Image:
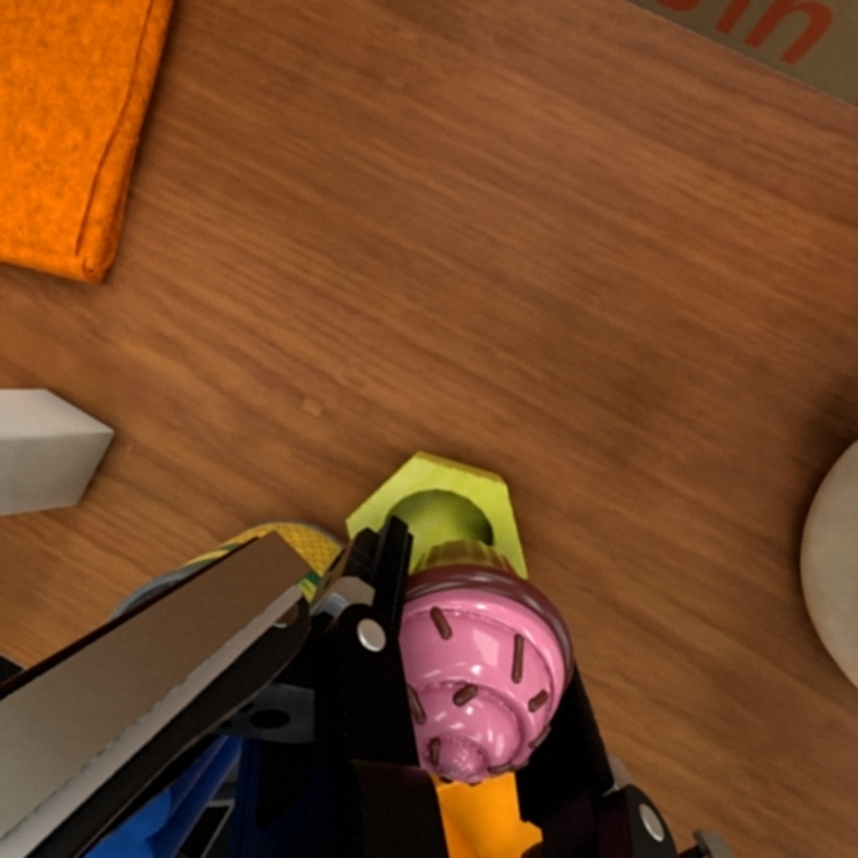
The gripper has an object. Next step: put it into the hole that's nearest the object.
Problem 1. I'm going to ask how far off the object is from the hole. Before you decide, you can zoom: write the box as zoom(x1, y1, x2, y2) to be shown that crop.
zoom(310, 420, 740, 850)
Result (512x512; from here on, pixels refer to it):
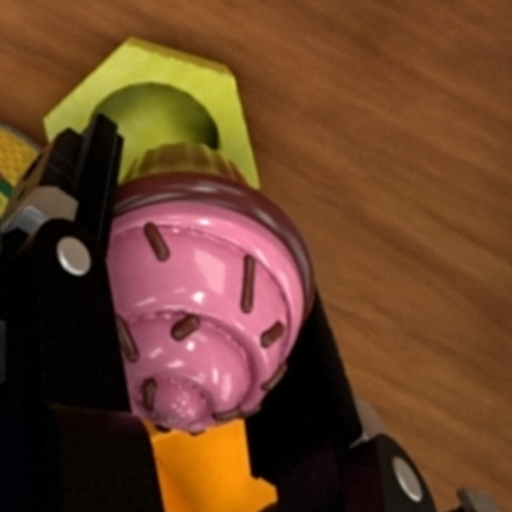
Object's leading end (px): (182, 195)
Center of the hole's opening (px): (150, 154)
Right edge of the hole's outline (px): (223, 159)
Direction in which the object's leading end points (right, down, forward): [0.06, -0.33, 0.94]
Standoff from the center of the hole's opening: 12.6 mm
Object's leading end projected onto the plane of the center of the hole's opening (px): (181, 178)
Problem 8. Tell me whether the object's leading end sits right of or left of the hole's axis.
Right
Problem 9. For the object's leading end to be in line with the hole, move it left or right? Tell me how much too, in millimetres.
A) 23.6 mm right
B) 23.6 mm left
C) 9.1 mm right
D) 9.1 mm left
D
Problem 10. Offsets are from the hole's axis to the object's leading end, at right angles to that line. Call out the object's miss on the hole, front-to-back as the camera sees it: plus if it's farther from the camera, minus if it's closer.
+6.1 mm
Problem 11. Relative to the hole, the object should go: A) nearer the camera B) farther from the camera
A
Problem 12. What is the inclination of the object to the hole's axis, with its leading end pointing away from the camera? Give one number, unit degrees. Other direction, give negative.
-18
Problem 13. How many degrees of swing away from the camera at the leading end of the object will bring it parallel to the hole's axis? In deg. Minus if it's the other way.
18
